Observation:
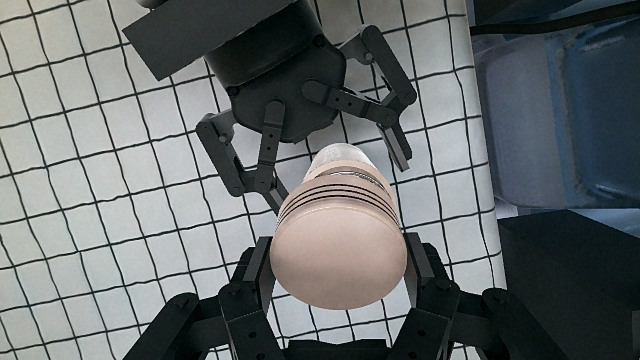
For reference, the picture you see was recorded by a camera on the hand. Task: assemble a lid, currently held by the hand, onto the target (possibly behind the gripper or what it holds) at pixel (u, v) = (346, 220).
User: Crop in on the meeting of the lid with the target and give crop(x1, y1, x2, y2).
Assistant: crop(270, 140, 470, 340)
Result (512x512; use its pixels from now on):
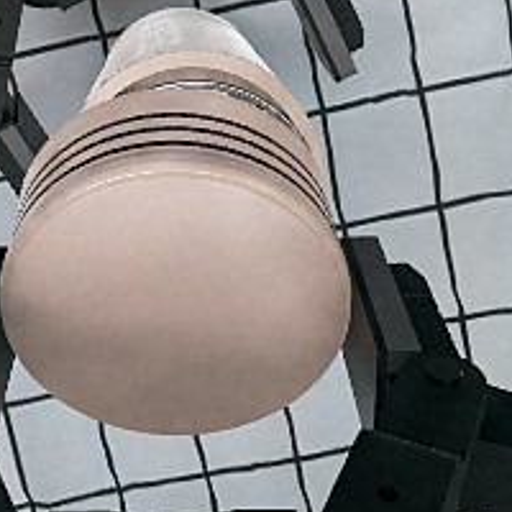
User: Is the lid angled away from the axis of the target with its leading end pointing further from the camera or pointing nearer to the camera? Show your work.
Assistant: Leading end at (173, 224)
20 mm back along its center line: (173, 289)
If it were straight, that would be at (174, 257)
The difference has a component of 34.4 px further from the camera
At about 5.21 px/mm, that's 34.4 / 5.21 = 6.6 mm
Its rear end leans asin(6.6 / 20) = 19° that way, so its leading end points nearer to the camera
=> Nearer
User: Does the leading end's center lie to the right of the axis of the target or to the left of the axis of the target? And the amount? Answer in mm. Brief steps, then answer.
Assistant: Leading end at (173, 224), target at (194, 205)
Gap along the axis ≈ 13.1 mm
Pushed straight on, it lands at (173, 206)
Its miss has a component of 21.4 px to the left
Scale that way ≈ 4.63 px/mm
Offset = 21.4 / 4.63 = 4.6 mm
=> Left, 4.6 mm
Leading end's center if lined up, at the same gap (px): (196, 223)
